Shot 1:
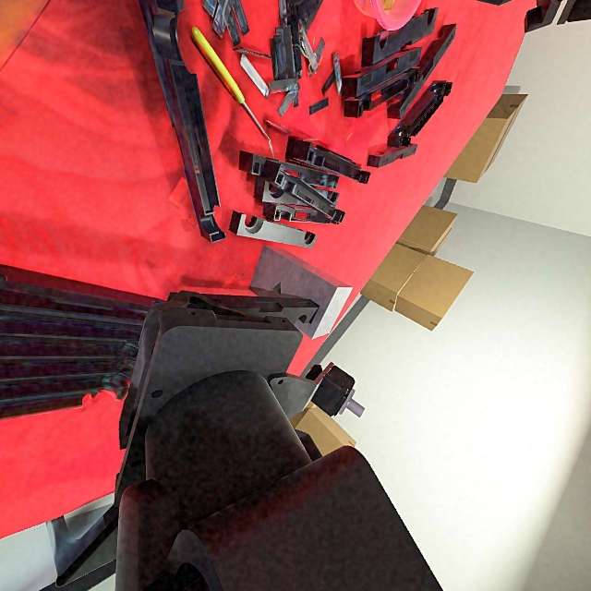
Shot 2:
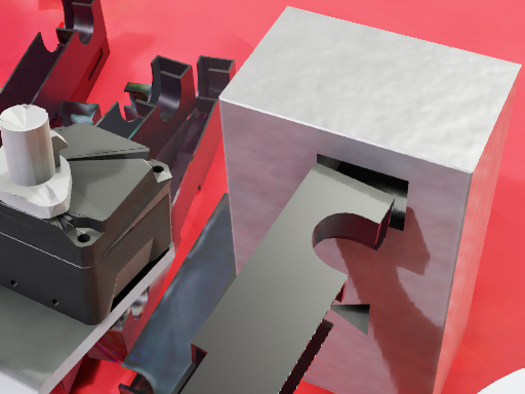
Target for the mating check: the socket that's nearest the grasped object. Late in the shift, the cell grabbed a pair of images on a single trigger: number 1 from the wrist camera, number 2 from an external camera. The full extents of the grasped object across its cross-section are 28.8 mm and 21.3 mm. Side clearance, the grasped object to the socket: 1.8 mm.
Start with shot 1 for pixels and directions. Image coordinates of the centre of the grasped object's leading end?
(308, 310)

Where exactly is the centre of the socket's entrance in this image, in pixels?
(309, 310)

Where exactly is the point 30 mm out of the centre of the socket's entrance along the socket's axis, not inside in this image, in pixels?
(297, 312)

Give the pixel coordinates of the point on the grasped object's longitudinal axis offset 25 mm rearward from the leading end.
(298, 311)

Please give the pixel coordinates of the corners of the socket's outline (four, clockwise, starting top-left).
(307, 297), (319, 305), (310, 324), (299, 315)

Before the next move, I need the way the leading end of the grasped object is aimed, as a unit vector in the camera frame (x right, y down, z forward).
[0.59, 0.04, 0.80]

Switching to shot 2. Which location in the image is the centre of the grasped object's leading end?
(351, 199)

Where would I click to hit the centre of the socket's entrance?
(360, 192)

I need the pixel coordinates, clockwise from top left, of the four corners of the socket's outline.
(316, 153), (408, 181), (403, 231), (316, 203)

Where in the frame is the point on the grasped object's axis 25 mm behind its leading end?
(317, 252)

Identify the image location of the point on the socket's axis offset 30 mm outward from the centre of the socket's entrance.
(325, 255)

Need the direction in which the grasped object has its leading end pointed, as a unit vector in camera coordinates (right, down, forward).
[0.49, -0.68, 0.55]

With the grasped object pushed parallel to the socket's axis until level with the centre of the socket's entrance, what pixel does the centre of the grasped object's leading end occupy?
(357, 188)

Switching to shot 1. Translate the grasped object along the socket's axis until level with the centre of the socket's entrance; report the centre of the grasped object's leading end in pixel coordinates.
(310, 310)

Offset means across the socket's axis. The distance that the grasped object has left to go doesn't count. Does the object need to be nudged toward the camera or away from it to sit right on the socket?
Away from it

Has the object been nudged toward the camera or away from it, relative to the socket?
Toward it

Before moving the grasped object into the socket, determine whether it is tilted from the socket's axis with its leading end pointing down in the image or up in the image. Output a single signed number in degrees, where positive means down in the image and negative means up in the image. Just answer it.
4

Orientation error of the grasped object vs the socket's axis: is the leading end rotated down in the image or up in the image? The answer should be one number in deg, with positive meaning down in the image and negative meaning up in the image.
4

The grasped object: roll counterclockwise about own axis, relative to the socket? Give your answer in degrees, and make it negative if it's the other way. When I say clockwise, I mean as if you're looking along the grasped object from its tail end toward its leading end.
-6

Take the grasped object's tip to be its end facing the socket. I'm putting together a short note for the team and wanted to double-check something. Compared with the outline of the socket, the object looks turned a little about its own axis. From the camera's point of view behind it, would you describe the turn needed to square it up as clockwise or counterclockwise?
Counterclockwise

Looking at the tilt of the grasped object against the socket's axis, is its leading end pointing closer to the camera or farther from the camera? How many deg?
1° farther

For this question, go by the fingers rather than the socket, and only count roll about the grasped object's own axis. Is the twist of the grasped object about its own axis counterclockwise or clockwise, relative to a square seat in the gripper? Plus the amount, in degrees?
6° clockwise

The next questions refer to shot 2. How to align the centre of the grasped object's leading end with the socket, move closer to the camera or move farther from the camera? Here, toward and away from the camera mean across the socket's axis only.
farther

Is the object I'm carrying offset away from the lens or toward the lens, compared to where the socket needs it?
It's offset toward the lens.
